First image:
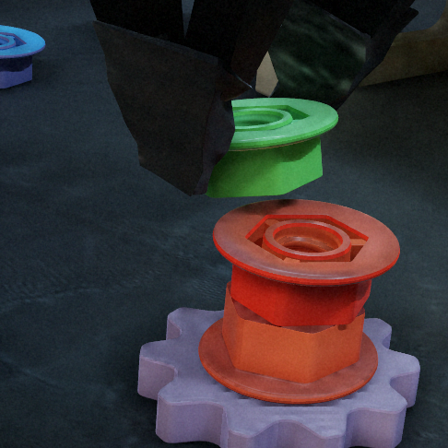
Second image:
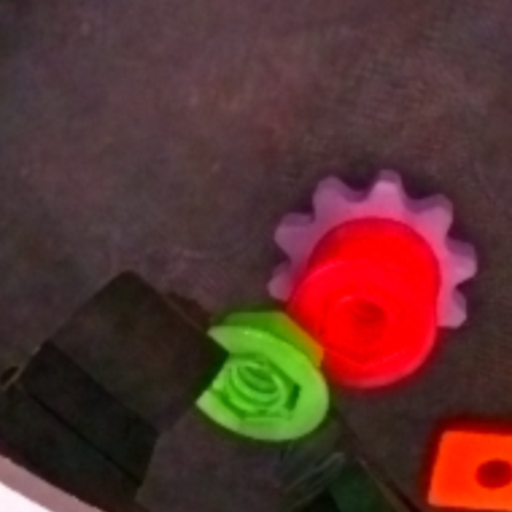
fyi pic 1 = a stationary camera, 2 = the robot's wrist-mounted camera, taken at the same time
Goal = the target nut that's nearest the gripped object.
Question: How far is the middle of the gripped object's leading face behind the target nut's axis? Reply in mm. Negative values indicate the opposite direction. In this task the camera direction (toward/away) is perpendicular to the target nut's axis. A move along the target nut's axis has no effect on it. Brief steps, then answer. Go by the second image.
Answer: The second image: leading end at x=269, y=352, target nut at x=360, y=326
The first image: leading end at x=255, y=178, target nut at x=308, y=234
Let g be the gap along the axis, d the offset away from the second image's camera, and s the offset to the right in the second image
s ≈ -18.1 mm
In the second image it looks 10.1 mm out along the axis: 0.52 g + 0.85 d + 0.08 s = 10.1
In the first image it looks 10.0 mm out along the axis: 0.91 g + 0.01 d - 0.42 s = 10.0
Solving: g = 2.5 mm, d = 12.1 mm
Answer: 12.1
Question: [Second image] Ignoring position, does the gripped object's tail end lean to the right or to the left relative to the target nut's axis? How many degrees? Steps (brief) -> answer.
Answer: Leading end at x=269, y=352
10 mm back along its center line: x=255, y=380
If it were straight, that would be at x=259, y=376
The difference has a component of 3.4 px to the left
At about 4.51 px/mm, that's 3.4 / 4.51 = 0.8 mm
Its tail end leans asin(0.8 / 10) = 5° that way, so its leading end points to the right
Answer: 5 degrees left
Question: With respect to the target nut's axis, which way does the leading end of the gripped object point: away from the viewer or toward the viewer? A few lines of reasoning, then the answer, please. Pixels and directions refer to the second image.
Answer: Leading end at x=269, y=352
10 mm back along its center line: x=255, y=380
If it were straight, that would be at x=259, y=376
The difference has a component of 6.6 px away from the viewer
At about 3.57 px/mm, that's 6.6 / 3.57 = 1.8 mm
Its tail end leans asin(1.8 / 10) = 10° that way, so its leading end points toward the viewer
Answer: toward
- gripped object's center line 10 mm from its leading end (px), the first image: x=251, y=130
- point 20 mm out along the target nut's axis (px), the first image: x=319, y=134
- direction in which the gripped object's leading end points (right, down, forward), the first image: [0.03, 0.95, 0.31]
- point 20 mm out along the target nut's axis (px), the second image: x=349, y=376
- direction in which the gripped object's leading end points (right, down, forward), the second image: [0.40, -0.41, 0.82]
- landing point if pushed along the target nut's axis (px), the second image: x=271, y=346
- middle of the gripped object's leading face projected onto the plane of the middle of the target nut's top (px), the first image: x=254, y=190
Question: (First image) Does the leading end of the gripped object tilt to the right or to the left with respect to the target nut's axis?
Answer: right
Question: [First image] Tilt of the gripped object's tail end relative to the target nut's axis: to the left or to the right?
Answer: left
